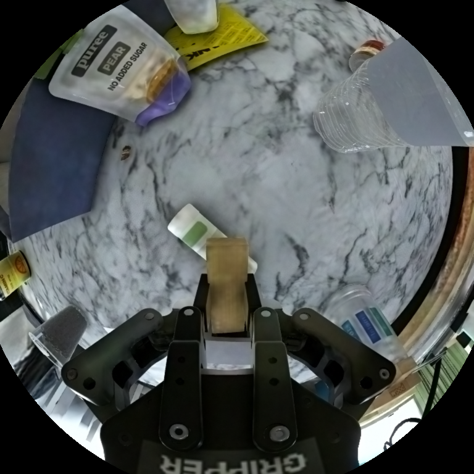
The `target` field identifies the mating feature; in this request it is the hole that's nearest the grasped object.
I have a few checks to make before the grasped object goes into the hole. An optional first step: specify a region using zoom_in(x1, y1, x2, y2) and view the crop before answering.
zoom_in(150, 240, 300, 390)
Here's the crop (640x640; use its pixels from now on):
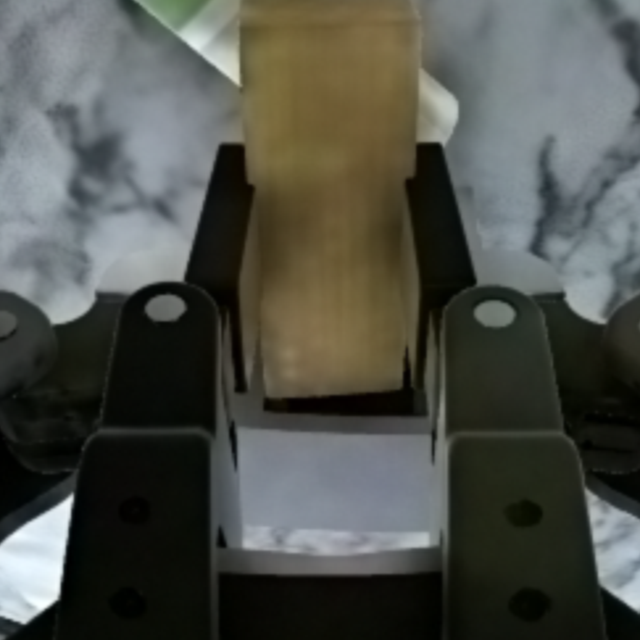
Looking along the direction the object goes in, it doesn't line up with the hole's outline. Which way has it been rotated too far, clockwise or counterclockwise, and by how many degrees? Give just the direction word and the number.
counterclockwise 9
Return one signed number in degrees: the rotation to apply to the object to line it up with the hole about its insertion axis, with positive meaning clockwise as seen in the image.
9
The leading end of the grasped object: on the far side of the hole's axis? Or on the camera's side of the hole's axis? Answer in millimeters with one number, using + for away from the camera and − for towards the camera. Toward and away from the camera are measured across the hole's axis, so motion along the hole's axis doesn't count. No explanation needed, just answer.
0.2
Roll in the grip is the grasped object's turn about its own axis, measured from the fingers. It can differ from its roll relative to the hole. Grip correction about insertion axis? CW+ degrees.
+5°
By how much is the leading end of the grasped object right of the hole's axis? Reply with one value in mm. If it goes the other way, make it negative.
-3.1
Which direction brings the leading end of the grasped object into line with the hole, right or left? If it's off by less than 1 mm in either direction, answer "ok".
right
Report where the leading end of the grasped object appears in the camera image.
(331, 368)
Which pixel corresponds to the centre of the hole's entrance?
(347, 378)
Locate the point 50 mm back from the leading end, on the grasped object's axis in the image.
(327, 151)
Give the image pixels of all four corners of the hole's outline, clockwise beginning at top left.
(281, 344), (418, 348), (420, 413), (271, 408)
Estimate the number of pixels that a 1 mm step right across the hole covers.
5.2
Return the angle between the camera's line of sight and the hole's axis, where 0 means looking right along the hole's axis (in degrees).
41°
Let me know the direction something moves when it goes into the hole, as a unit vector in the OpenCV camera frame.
[-0.01, 0.94, 0.33]
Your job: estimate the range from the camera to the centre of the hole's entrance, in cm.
15.5 cm
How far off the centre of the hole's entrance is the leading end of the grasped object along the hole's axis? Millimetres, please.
3.1 mm
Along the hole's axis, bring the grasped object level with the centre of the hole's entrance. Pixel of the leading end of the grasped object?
(331, 378)
